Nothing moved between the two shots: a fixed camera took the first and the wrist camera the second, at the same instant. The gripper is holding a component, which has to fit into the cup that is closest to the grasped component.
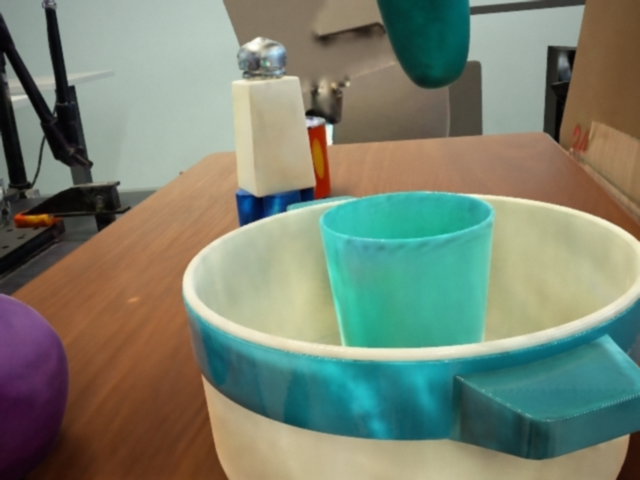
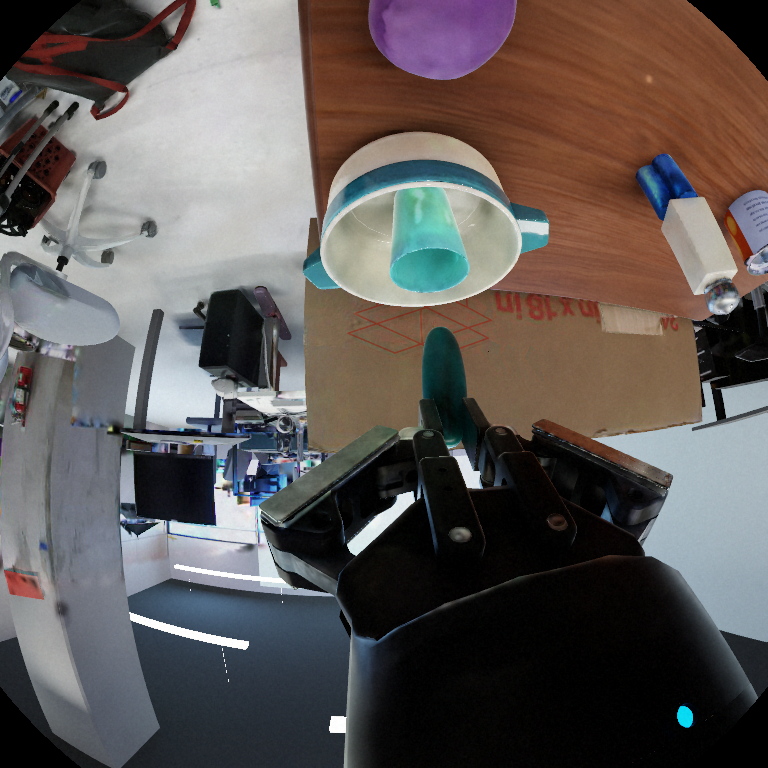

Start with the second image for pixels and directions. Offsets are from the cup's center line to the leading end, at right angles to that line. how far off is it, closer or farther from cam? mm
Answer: farther, 12.0 mm

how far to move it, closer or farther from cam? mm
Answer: closer, 12.0 mm

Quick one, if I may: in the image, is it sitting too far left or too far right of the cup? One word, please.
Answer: right

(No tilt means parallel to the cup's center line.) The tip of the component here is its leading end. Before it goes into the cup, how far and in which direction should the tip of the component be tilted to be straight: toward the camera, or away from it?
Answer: 10° toward the camera

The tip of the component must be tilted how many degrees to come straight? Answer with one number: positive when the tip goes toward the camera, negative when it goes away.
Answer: +10°
